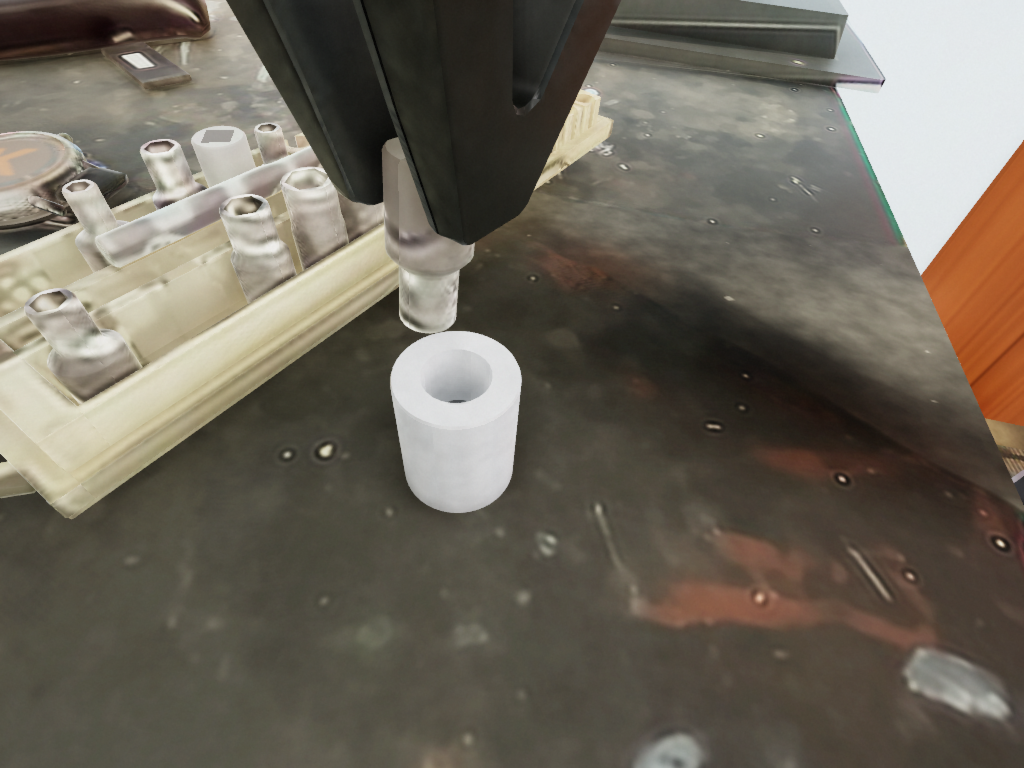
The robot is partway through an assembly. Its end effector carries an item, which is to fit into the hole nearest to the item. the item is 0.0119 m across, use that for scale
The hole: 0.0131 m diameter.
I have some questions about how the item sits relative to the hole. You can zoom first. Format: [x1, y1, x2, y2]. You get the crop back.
[230, 100, 600, 470]
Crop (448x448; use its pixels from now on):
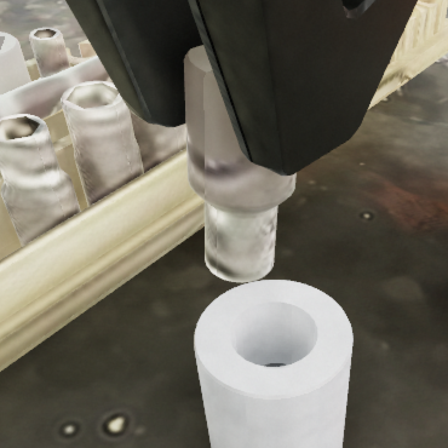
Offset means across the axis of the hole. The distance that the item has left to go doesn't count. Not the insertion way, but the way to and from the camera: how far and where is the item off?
4.4 mm too close to the camera
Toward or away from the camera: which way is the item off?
Toward the camera
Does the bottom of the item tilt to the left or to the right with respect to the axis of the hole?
Left
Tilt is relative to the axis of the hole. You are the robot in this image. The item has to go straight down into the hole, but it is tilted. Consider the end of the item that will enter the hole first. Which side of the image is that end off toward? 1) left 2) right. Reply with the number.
1
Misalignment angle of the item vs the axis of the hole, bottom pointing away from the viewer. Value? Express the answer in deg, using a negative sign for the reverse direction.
-5
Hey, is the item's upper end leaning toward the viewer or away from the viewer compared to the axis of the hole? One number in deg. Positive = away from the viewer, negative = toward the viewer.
5
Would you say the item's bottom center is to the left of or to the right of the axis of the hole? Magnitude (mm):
4.1 mm left
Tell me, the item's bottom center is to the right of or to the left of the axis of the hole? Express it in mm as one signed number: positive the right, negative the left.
-4.1
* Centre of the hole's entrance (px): (274, 333)
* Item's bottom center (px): (239, 263)
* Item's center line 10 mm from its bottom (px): (241, 192)
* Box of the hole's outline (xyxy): [229, 301, 317, 366]
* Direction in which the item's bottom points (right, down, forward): [-0.13, 0.73, 0.67]
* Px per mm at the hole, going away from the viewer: 4.9
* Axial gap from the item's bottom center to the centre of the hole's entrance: 18.1 mm
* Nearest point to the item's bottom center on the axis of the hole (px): (270, 239)
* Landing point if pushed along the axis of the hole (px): (247, 357)
